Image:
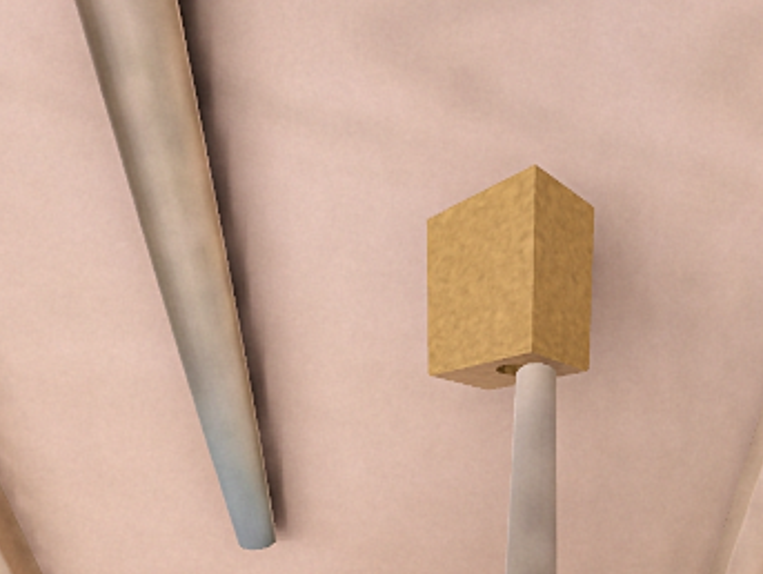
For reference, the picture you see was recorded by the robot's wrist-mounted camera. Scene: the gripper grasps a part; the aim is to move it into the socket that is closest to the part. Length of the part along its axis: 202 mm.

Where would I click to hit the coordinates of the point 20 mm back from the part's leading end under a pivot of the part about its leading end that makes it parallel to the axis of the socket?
(534, 477)
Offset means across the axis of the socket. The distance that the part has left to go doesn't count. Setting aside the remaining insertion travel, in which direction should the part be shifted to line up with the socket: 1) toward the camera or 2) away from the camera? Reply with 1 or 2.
2
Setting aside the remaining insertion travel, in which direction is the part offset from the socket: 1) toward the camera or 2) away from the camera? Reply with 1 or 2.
1
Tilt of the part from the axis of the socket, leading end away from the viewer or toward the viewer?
away
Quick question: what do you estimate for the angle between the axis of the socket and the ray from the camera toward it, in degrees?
76
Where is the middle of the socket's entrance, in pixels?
(518, 369)
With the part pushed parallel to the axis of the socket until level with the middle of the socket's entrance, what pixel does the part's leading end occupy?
(536, 358)
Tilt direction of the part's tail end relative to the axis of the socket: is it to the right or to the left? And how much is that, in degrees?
1 deg left
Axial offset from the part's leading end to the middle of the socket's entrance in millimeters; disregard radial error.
3.0 mm
